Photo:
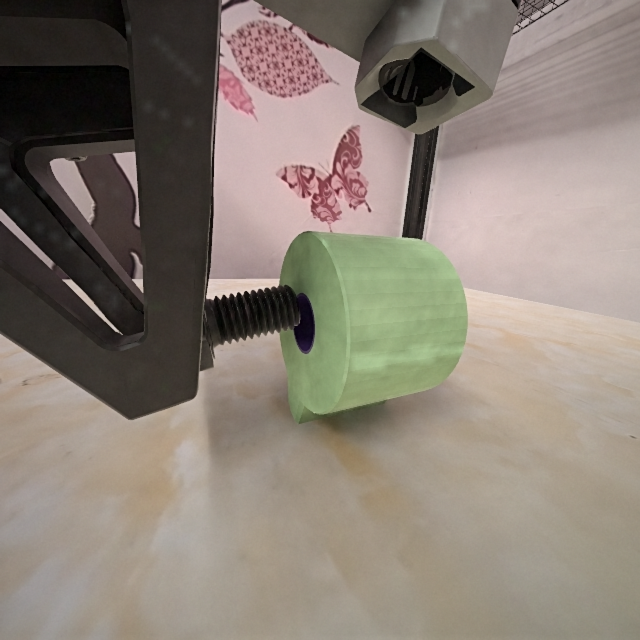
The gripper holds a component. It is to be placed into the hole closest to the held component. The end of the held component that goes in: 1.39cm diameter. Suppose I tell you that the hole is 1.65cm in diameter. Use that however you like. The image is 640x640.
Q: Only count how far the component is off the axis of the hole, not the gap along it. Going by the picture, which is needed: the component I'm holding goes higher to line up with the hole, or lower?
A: lower

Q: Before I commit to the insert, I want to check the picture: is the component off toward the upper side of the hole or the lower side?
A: It's off toward the upper side in the picture.

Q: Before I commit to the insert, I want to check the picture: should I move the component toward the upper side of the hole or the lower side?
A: Move it toward the lower side in the picture.

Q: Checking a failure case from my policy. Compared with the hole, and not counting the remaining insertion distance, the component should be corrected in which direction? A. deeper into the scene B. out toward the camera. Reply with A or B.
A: B

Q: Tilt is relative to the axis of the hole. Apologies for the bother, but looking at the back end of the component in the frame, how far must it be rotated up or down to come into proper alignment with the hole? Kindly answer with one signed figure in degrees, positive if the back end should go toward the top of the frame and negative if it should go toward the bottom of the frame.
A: +8°

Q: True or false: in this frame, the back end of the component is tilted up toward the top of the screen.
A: False

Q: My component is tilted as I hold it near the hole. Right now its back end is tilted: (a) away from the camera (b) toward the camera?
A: a
